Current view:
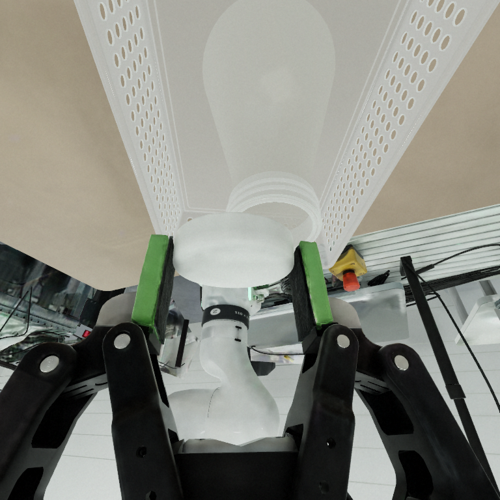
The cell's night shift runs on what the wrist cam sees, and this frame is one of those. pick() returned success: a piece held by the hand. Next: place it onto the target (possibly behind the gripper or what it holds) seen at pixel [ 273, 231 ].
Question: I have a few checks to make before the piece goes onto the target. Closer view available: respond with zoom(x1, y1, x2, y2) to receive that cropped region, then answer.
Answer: zoom(80, 30, 380, 330)
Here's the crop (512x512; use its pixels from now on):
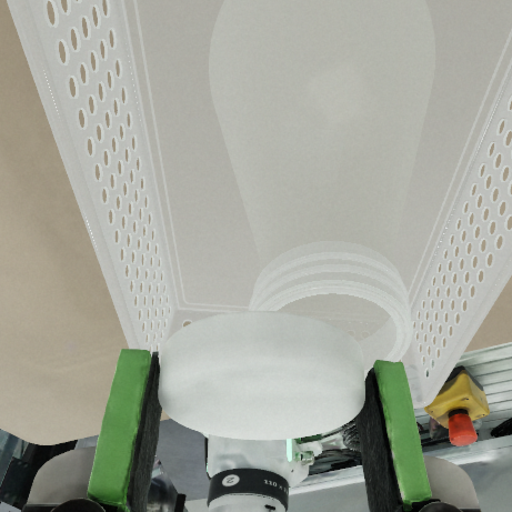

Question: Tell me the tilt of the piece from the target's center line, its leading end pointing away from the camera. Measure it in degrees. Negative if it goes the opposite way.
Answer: -10

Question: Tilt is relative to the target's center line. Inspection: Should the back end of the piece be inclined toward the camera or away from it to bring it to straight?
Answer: The back end should be inclined 10° toward the camera.

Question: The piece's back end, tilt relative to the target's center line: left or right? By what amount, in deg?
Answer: 2° right
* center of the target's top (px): (329, 343)
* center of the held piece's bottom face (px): (263, 362)
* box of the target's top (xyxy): [246, 283, 412, 388]
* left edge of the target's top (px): (245, 342)
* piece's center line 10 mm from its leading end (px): (263, 396)
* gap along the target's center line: 6.7 mm
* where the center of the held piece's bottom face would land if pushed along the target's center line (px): (265, 342)
